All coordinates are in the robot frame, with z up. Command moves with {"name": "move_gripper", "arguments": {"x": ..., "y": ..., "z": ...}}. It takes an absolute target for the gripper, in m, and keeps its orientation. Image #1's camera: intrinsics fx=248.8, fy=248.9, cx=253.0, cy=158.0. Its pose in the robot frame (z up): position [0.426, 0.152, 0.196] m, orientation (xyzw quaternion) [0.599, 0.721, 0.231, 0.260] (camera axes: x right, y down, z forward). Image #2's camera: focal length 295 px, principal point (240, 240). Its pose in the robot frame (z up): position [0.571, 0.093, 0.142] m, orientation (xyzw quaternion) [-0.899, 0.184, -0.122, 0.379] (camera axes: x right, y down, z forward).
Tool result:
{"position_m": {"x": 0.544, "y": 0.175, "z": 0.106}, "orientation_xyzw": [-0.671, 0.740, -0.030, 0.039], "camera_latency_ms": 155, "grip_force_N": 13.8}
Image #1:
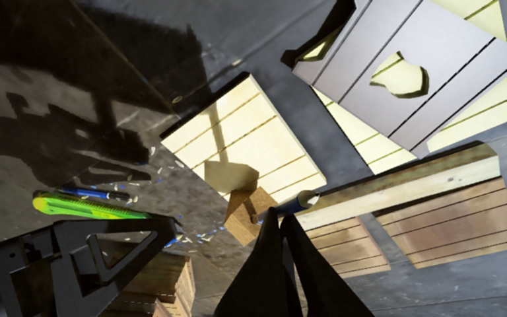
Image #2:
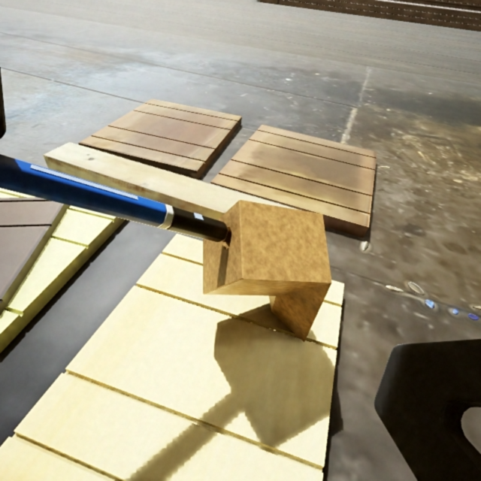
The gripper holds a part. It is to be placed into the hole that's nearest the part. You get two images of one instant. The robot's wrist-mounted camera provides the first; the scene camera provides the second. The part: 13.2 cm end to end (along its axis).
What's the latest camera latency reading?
155 ms
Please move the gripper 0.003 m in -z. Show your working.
Now at {"x": 0.544, "y": 0.175, "z": 0.106}
Move by {"x": 0.000, "y": 0.000, "z": -0.003}
x: 0.544 + 0.000 = 0.544
y: 0.175 + 0.000 = 0.175
z: 0.106 - 0.003 = 0.103
Answer: {"name": "move_gripper", "arguments": {"x": 0.544, "y": 0.175, "z": 0.103}}
